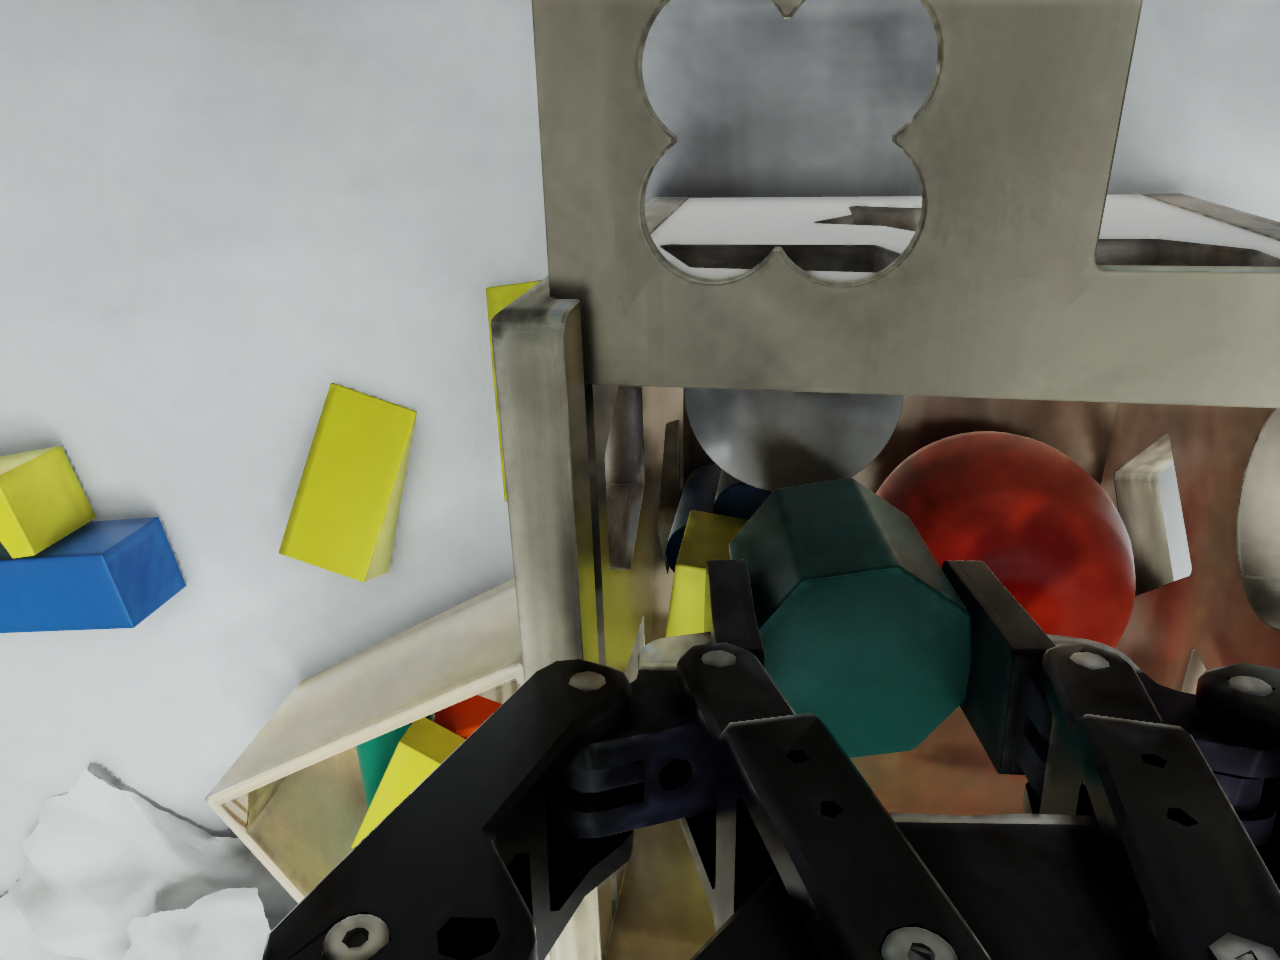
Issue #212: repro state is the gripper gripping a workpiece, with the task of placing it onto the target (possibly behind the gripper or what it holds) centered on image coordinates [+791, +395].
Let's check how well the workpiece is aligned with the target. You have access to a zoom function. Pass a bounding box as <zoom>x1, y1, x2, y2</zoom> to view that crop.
<zoom>460, 90, 1110, 740</zoom>
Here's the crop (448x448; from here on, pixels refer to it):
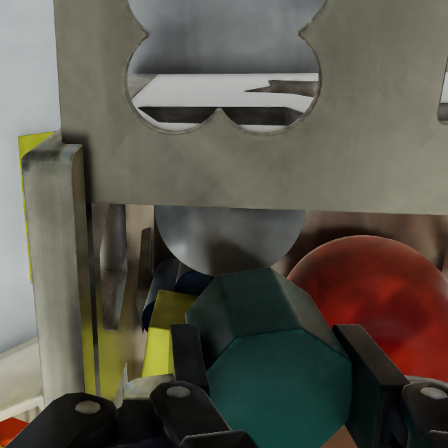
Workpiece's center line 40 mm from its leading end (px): (274, 398)
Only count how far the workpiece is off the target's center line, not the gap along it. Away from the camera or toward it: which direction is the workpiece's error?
Away from the camera.
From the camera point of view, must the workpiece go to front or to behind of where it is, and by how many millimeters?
To front, 27 mm
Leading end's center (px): (249, 325)
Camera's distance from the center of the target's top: 21.2 cm
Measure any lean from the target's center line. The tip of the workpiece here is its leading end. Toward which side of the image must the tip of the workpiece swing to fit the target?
Right
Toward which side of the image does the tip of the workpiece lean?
Left
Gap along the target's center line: 31 mm
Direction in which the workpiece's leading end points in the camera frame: [0.03, -0.36, 0.93]
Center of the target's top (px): (228, 210)
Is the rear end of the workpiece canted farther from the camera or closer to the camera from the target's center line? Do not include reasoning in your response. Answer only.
Closer
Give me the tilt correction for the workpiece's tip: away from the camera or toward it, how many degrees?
Toward the camera, 2.3°
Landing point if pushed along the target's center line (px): (248, 282)
